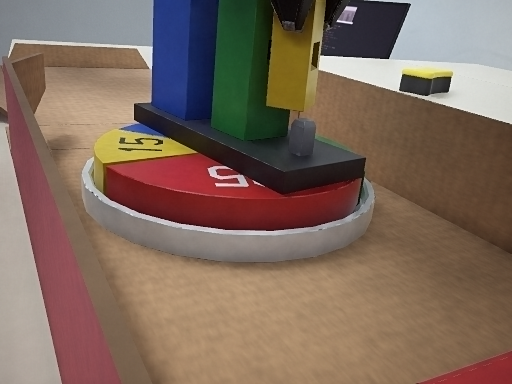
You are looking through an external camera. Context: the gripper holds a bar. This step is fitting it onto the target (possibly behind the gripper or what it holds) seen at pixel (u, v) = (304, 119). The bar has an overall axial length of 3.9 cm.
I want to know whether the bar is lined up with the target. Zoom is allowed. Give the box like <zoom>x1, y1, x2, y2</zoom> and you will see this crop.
<zoom>220, 30, 340, 150</zoom>
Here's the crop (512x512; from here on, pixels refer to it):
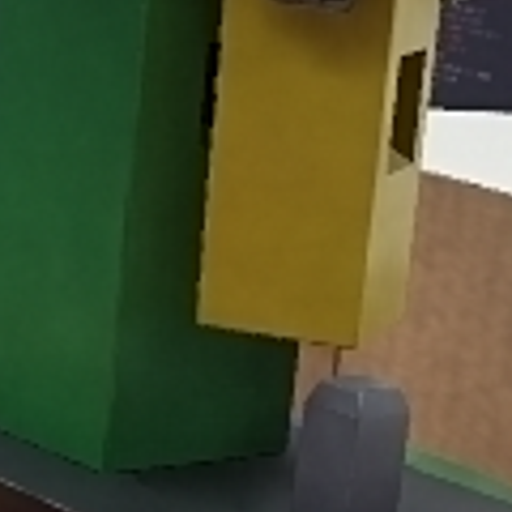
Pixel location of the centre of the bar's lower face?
(301, 322)
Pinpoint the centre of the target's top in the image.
(360, 382)
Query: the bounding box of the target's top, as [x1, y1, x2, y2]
[311, 372, 410, 393]
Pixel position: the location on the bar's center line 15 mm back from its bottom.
(319, 142)
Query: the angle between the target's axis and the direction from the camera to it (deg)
78°
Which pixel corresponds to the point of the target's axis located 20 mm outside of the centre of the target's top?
(393, 132)
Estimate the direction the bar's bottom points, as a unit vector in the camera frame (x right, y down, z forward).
[-0.07, 0.92, 0.38]
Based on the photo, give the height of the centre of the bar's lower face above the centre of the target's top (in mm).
3 mm
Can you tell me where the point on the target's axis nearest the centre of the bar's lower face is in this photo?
(365, 347)
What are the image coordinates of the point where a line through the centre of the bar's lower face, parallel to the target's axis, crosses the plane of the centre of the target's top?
(297, 355)
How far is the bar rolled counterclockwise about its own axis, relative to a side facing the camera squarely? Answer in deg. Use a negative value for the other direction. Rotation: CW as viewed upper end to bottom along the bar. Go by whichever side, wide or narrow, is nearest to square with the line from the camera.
-17
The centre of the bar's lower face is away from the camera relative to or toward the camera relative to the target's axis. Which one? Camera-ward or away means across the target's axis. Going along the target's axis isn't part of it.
away
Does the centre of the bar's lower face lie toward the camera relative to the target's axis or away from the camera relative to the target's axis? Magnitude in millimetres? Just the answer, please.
away, 8 mm
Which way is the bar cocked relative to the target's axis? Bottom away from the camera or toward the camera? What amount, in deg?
away, 2°
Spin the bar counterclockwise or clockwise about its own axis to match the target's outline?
clockwise
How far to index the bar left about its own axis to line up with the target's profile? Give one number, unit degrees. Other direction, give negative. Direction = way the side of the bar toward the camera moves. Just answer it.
30
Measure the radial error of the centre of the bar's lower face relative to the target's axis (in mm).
10 mm
